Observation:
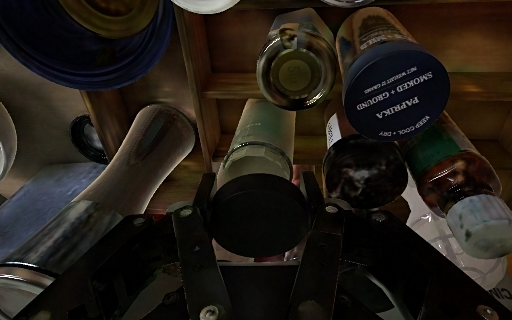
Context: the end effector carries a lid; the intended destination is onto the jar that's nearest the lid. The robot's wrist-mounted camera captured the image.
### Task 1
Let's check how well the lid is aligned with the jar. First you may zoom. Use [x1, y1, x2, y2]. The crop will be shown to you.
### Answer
[180, 80, 370, 270]
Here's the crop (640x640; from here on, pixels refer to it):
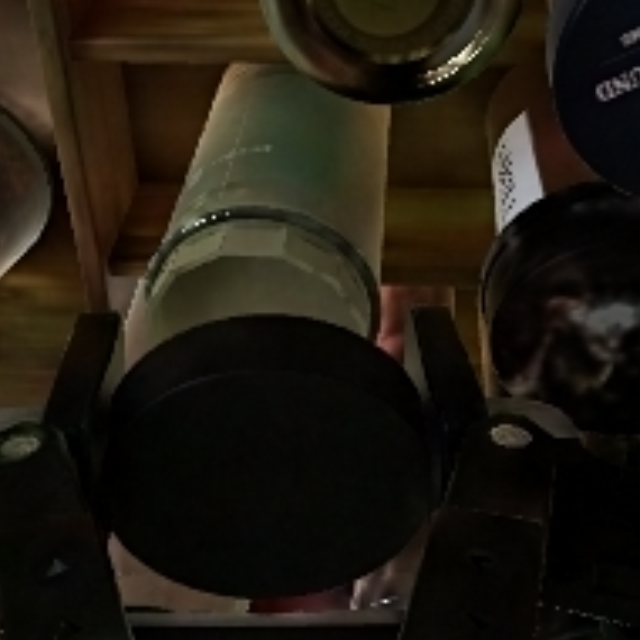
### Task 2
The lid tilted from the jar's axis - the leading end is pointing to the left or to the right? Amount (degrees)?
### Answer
Left, 8°
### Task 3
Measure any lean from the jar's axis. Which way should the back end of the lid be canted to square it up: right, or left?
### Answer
It should be canted left.
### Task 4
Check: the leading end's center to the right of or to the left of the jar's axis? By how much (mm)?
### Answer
Right, 5 mm
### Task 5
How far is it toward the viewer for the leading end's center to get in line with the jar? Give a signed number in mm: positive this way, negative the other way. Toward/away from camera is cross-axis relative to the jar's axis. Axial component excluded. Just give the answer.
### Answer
-14
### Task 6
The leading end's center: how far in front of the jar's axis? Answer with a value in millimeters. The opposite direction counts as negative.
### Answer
+14
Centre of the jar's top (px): [254, 340]
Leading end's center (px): [265, 438]
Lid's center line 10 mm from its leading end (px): [266, 487]
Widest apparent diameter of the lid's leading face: 321 px
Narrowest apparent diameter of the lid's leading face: 229 px
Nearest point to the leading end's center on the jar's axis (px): [223, 492]
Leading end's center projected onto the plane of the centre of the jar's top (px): [291, 289]
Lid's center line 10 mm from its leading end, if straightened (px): [257, 485]
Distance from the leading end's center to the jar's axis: 15 mm
